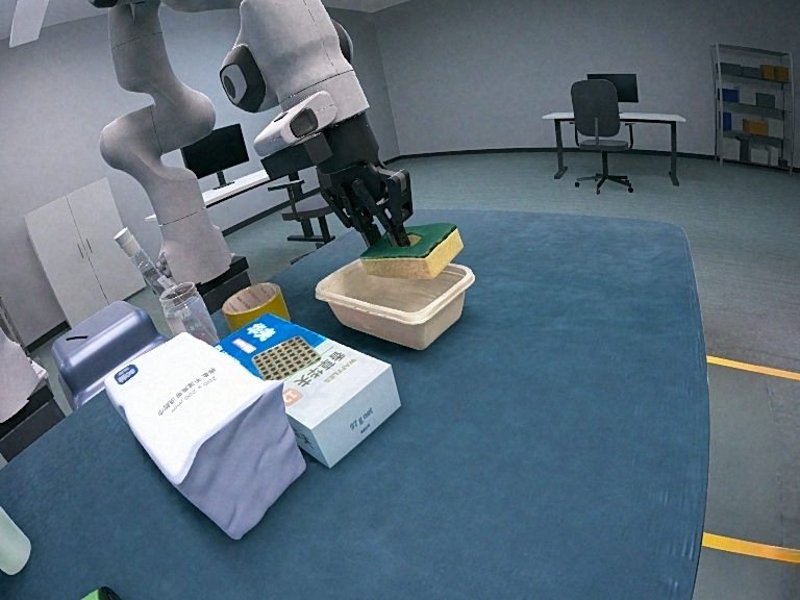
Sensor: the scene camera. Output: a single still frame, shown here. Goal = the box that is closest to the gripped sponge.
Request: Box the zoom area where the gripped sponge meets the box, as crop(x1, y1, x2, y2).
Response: crop(210, 90, 580, 460)
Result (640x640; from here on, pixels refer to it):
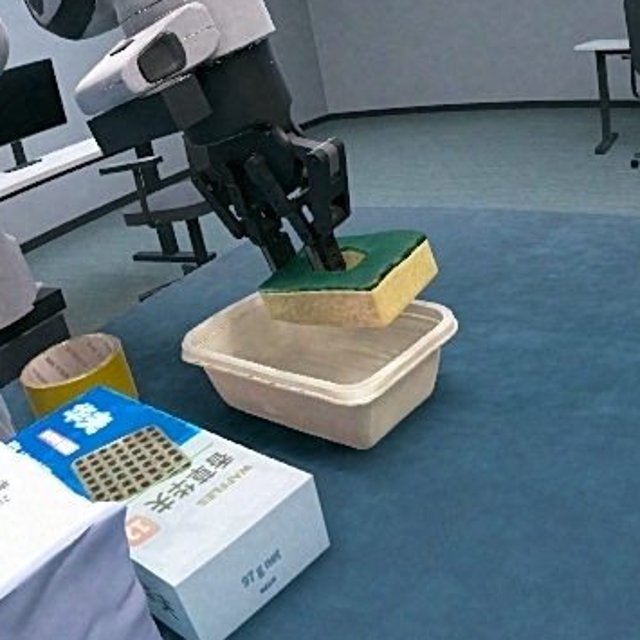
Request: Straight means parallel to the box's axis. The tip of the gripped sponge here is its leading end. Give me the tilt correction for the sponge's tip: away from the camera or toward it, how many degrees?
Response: Toward the camera, 4°
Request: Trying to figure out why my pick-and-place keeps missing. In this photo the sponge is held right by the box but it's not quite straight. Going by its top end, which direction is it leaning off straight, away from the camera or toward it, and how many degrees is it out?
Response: Toward the camera, 4°
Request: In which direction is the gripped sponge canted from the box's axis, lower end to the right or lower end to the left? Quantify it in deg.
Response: 12° right
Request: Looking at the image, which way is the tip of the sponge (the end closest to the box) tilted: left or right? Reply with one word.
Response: right
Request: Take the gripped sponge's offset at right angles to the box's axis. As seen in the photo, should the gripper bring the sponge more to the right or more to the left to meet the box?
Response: It should bring it more to the left.
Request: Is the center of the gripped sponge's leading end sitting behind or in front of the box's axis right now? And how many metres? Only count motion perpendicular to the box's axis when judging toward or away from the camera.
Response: Can't tell exactly from this view: probably between 0.0070 m in front and 0.0070 m behind. A closer look or another angle would help.
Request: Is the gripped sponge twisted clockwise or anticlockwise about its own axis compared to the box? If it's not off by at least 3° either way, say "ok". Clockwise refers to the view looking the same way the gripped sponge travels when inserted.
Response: ok
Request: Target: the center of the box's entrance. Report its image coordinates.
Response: (310, 327)
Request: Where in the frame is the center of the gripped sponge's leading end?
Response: (349, 296)
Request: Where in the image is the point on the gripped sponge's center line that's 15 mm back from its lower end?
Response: (342, 278)
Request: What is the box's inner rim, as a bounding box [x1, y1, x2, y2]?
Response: [178, 284, 454, 391]
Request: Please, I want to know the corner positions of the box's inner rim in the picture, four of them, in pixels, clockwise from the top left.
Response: (178, 343), (280, 284), (454, 312), (354, 391)
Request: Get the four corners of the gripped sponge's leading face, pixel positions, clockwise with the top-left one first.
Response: (263, 322), (323, 267), (442, 269), (383, 333)
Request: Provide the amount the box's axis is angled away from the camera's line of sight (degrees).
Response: 66
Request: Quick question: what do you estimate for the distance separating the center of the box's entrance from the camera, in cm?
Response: 47.3 cm
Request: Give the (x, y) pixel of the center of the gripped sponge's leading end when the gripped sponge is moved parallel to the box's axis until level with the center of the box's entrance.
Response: (353, 318)
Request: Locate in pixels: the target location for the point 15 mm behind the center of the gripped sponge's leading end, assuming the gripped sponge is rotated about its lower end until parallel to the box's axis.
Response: (346, 276)
